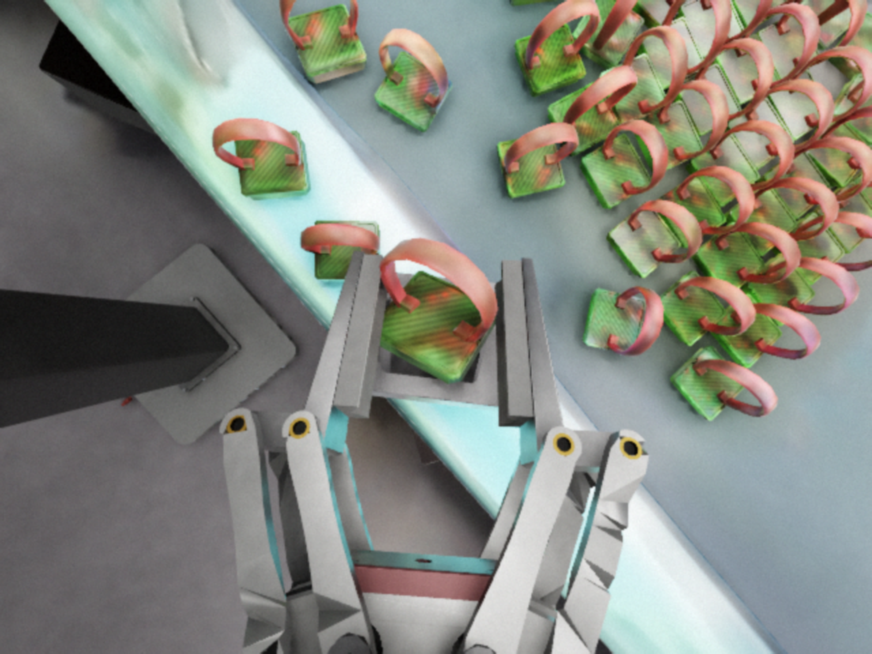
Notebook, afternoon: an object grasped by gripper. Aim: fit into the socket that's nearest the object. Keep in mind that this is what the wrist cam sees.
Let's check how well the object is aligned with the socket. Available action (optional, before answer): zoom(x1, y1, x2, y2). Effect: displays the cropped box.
zoom(310, 170, 560, 420)
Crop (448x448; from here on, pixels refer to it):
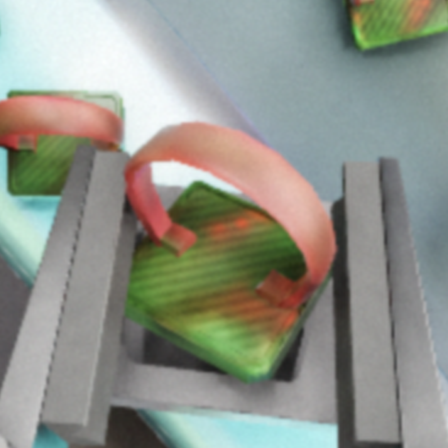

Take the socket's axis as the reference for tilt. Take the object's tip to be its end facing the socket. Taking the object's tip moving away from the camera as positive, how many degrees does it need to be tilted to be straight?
16°

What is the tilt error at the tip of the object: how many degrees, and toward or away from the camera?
16° toward the camera

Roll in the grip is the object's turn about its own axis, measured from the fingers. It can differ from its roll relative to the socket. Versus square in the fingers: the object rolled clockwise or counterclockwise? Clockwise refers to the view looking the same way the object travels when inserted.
Clockwise

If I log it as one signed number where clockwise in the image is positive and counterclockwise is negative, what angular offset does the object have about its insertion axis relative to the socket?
24°

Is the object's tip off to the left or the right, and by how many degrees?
The left, 2°

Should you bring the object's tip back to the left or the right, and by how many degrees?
The right, 2°

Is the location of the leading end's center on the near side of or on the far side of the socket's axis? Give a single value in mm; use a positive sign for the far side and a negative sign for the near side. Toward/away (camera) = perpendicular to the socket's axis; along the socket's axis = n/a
-0.3

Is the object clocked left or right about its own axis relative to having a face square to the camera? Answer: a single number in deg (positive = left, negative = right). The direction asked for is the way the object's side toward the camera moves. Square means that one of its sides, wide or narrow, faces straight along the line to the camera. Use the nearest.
31

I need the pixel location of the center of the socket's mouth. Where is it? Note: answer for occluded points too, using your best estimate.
(221, 293)

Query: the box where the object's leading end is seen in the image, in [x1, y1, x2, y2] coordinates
[106, 199, 338, 393]

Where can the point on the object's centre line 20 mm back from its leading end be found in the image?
(224, 239)

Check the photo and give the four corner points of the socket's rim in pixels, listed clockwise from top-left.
(141, 210), (322, 229), (309, 384), (114, 360)

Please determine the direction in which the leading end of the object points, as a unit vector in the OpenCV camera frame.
[0.01, 0.54, 0.84]

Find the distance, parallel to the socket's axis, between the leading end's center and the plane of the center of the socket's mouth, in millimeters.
Can't tell exactly at this size: probably 0 to 13 mm. A closer look would settle it.

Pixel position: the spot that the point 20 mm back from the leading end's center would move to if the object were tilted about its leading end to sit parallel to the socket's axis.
(223, 261)

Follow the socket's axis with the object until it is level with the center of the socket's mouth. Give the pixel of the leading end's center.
(225, 293)

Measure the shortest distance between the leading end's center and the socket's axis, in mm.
1.3
